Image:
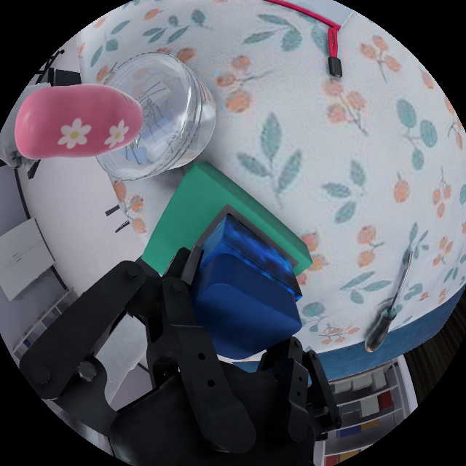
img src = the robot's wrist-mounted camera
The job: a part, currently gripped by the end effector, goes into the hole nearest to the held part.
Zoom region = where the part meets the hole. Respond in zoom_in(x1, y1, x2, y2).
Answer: zoom_in(130, 150, 360, 380)
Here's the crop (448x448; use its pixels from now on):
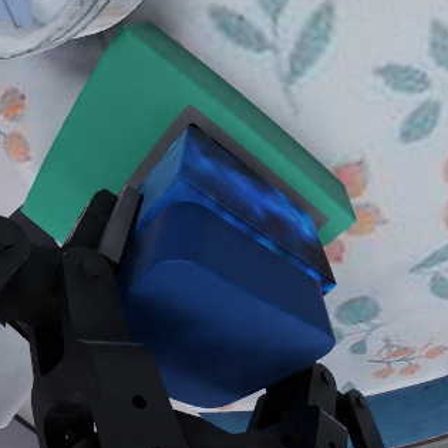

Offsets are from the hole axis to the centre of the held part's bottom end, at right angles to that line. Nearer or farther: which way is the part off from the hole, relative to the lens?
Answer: Nearer

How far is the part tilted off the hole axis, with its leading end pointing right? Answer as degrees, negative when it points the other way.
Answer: -9

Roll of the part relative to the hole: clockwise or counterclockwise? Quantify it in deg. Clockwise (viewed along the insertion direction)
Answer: Clockwise, 1°

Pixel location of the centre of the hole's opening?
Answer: [206, 222]

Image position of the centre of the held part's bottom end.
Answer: [204, 226]

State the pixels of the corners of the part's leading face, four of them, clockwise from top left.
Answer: [189, 123], [312, 216], [214, 298], [101, 232]

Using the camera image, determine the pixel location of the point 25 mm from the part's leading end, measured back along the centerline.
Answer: [202, 270]

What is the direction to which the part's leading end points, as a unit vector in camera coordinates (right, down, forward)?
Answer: [0.04, -0.44, 0.90]

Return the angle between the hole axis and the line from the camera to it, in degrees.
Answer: 37°

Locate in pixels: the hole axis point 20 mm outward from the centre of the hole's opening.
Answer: [196, 252]

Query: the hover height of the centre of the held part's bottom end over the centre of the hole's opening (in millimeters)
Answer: 7 mm

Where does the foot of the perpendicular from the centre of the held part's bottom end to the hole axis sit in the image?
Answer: [203, 231]

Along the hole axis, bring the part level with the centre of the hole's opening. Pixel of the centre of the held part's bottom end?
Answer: [207, 217]

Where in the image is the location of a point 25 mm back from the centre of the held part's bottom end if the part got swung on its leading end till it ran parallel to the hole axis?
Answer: [191, 268]
